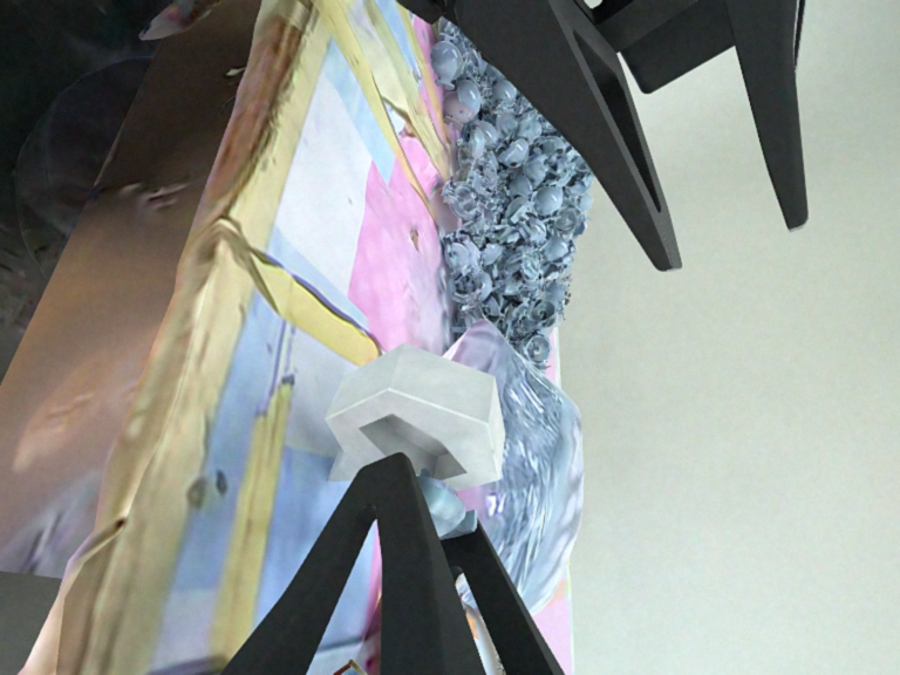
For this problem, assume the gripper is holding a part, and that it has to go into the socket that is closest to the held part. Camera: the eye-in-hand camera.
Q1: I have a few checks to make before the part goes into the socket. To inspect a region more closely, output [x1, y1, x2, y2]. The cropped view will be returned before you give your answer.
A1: [340, 360, 560, 580]
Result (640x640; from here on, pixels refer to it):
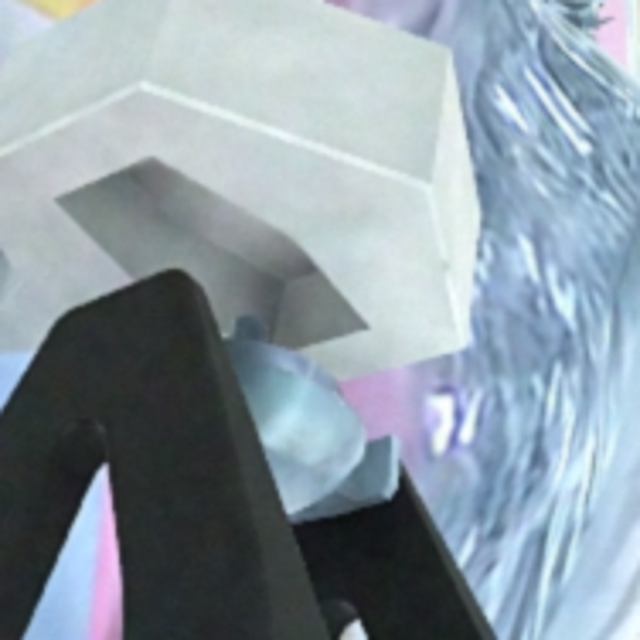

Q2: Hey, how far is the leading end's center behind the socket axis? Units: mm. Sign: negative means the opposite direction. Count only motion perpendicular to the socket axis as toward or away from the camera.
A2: -2.7

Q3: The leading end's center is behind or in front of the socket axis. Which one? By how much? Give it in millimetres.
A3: in front, 2.7 mm

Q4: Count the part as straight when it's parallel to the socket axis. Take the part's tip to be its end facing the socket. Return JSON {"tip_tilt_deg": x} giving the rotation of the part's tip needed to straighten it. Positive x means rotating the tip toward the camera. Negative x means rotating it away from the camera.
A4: {"tip_tilt_deg": 2}

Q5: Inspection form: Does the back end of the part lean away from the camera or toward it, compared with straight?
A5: The back end leans 2° toward the camera.

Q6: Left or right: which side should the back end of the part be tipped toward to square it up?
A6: Left

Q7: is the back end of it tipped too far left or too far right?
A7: right

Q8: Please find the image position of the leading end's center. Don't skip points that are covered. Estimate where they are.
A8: (249, 324)

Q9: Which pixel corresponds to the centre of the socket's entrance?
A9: (215, 265)

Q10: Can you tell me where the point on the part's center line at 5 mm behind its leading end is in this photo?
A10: (243, 369)

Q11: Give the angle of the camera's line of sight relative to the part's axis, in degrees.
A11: 59°

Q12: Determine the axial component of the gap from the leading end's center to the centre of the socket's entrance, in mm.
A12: 7.3 mm

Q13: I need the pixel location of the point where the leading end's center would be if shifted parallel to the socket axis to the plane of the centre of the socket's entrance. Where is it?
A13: (264, 263)

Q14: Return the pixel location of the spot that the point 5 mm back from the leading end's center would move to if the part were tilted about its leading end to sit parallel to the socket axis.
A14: (239, 369)
